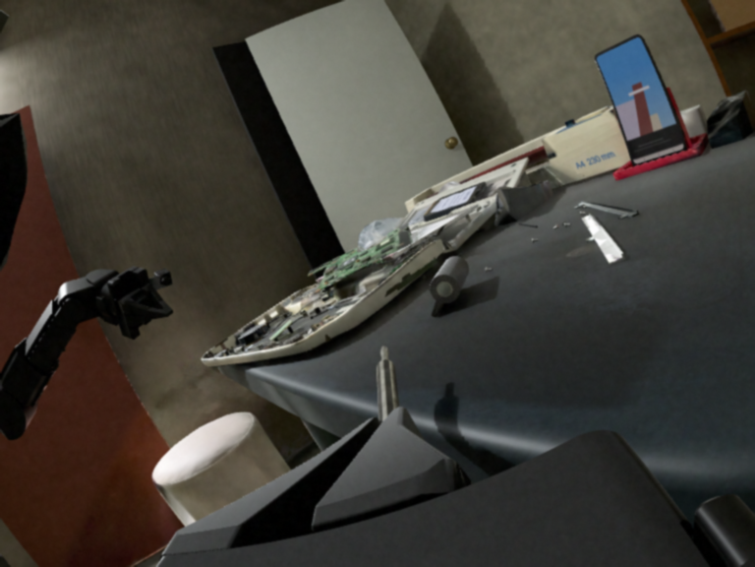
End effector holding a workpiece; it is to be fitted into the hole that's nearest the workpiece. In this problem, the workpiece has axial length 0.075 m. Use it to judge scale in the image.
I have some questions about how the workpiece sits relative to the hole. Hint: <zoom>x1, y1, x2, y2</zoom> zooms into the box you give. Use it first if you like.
<zoom>310, 240, 480, 410</zoom>
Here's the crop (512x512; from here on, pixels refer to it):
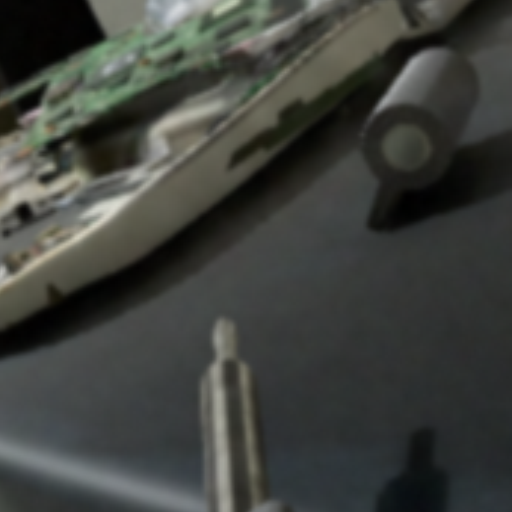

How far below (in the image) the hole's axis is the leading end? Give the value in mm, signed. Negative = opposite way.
-3.0

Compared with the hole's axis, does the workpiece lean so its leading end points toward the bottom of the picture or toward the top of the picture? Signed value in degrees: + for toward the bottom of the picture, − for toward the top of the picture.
-3

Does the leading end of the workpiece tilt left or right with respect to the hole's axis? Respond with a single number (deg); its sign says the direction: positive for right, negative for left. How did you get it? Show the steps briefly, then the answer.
Leading end at [224, 321]
30 mm back along its center line: [235, 454]
If it were straight, that would be at [140, 434]
The difference has a component of 89.9 px right
At about 8.2 px/mm, that's 89.9 / 8.2 = 11.0 mm
Its tail end leans asin(11.0 / 30) = 22° that way, so its leading end points left
So: -22

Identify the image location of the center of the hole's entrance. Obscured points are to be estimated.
[406, 147]

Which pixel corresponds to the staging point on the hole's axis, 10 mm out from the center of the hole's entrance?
[396, 163]

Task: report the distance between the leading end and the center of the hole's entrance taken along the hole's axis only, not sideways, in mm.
88.1 mm

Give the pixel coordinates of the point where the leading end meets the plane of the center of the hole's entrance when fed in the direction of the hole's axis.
[363, 129]

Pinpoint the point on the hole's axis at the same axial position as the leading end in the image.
[286, 350]
